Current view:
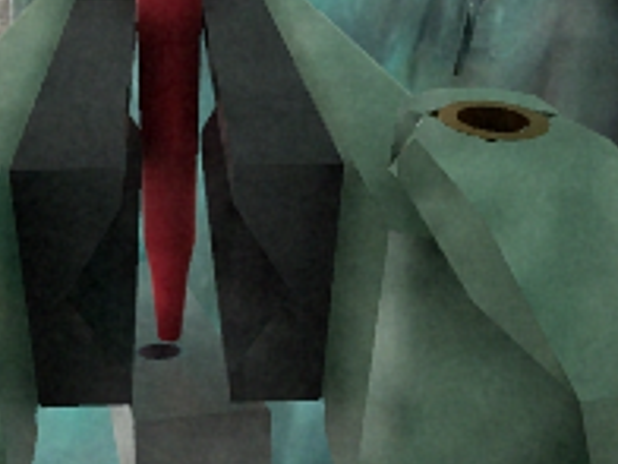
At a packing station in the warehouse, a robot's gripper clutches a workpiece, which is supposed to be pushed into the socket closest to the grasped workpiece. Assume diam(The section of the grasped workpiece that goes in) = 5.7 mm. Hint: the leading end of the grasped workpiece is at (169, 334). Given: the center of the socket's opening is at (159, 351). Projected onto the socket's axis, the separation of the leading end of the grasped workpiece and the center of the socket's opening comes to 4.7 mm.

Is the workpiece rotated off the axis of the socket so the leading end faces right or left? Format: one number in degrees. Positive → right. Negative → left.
-1
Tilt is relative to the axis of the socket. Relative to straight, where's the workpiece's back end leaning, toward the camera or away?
It's leaning toward the camera.
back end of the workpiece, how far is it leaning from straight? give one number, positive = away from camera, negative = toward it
-22°
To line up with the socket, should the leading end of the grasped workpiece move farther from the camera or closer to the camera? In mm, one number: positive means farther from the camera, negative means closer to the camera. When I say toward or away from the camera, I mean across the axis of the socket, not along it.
+5.4
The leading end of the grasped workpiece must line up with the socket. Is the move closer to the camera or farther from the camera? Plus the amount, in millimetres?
5.4 mm farther
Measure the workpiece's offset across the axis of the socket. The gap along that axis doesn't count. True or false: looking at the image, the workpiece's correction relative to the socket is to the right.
False
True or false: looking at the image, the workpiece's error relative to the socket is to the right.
True
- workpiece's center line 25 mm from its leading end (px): (169, 196)
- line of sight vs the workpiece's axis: 49 deg
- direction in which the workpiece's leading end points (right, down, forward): [0.00, 0.85, 0.53]
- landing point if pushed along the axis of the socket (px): (170, 363)
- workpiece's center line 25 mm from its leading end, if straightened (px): (164, 174)
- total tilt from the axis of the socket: 22 deg
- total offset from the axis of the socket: 5.7 mm
